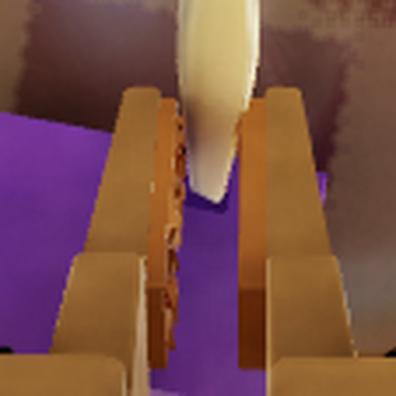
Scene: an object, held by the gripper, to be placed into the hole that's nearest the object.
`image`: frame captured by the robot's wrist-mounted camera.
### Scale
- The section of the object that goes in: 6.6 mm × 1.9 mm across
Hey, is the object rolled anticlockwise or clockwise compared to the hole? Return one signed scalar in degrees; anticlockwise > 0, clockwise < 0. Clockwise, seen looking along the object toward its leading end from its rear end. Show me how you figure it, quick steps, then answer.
Across its leading end, its midline runs from (190, 183) to (222, 199)
Matched to the hole, that would run from (188, 188) to (224, 195)
So it's rolled about 16° clockwise
Answer: -16

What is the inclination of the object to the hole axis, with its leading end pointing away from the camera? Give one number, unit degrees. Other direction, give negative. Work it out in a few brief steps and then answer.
Leading end at (206, 191)
30 mm back along its center line: (215, 63)
If it were straight, that would be at (208, 70)
The difference has a component of 7.0 px further from the camera
At about 7.32 px/mm, that's 7.0 / 7.32 = 1.0 mm
Its rear end leans asin(1.0 / 30) = 2° that way, so its leading end points nearer to the camera
Answer: -2

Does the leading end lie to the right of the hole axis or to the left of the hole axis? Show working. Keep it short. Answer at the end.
Leading end at (206, 191), hole at (197, 192)
Gap along the axis ≈ 16.5 mm
Pushed straight in, it lands at (205, 246)
Its miss has a component of 9.1 px to the right
Scale that way ≈ 7.1 px/mm
Offset = 9.1 / 7.1 = 1.3 mm
Answer: right

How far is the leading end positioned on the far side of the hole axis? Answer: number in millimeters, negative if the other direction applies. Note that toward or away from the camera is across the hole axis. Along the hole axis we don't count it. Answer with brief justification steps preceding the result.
Leading end at (206, 191), hole at (197, 192)
Gap along the axis ≈ 16.5 mm
Pushed straight in, it lands at (205, 246)
Its miss has a component of 53.8 px nearer to the camera
Scale that way ≈ 6.38 px/mm
Offset = 53.8 / 6.38 = 8.4 mm
Answer: -8.4

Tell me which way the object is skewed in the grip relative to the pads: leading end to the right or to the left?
left

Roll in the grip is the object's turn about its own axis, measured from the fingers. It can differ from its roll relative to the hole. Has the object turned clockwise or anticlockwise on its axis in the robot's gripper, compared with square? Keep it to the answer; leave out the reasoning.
clockwise
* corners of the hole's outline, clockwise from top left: (167, 171), (233, 184), (226, 214), (160, 201)
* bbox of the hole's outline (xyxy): [160, 171, 233, 214]
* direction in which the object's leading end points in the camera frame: [-0.03, 0.57, 0.82]
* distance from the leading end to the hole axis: 8.5 mm
